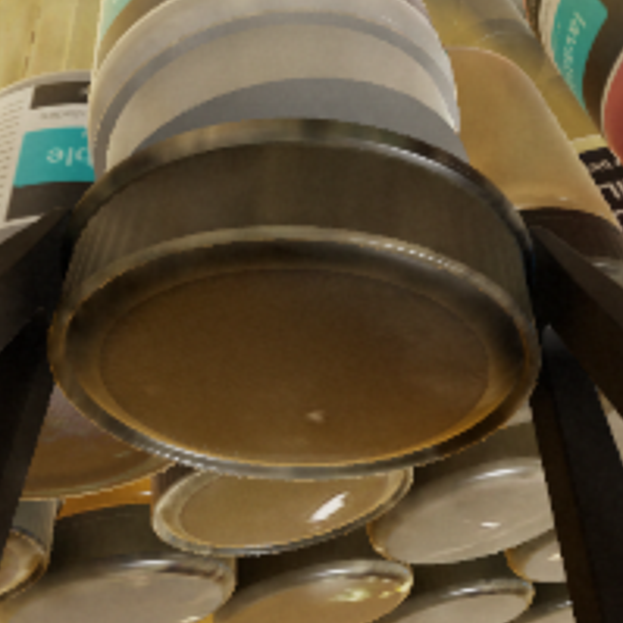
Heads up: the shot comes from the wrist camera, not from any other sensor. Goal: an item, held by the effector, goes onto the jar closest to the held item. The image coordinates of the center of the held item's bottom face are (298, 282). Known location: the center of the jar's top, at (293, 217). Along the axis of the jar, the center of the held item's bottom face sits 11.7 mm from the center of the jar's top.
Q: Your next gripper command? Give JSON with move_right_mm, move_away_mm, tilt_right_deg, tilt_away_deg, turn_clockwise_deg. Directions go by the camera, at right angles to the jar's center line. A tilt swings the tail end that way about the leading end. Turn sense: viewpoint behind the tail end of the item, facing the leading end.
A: {"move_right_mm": 0.8, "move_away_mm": -0.9, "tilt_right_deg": 10, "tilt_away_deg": 0, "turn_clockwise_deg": 0}
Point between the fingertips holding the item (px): (300, 247)
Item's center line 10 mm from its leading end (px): (296, 344)
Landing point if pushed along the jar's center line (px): (288, 222)
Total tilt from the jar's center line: 10°
